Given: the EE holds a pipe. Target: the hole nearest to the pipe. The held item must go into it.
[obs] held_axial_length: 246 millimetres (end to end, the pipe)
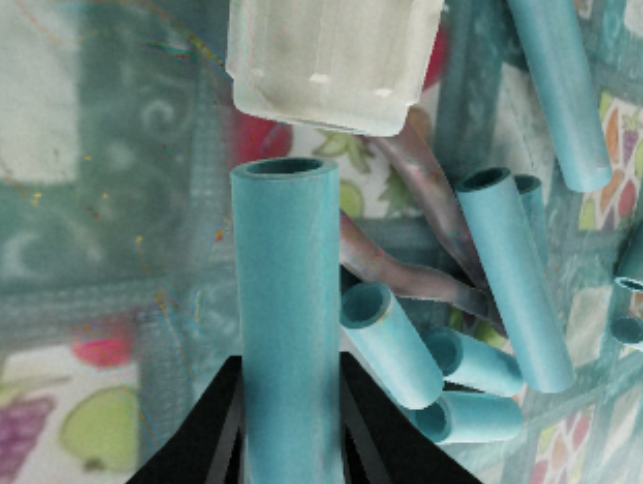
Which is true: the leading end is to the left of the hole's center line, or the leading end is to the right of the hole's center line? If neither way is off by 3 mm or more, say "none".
left
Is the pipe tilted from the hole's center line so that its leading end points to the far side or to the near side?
near side
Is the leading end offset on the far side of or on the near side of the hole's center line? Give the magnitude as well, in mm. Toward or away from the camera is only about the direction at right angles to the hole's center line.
Unclear from this view: probably between 21 mm to the near side and 8 mm to the far side. I'd look again from closer, or from another side.
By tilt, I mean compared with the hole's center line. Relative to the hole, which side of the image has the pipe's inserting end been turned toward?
Left
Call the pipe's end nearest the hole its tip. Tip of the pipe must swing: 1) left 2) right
2
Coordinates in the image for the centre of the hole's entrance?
(316, 124)
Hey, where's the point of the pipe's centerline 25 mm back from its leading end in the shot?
(288, 283)
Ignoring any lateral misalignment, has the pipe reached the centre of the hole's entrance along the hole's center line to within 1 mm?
no
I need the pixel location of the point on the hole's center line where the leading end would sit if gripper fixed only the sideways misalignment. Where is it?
(309, 165)
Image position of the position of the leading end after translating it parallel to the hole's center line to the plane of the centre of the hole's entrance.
(292, 117)
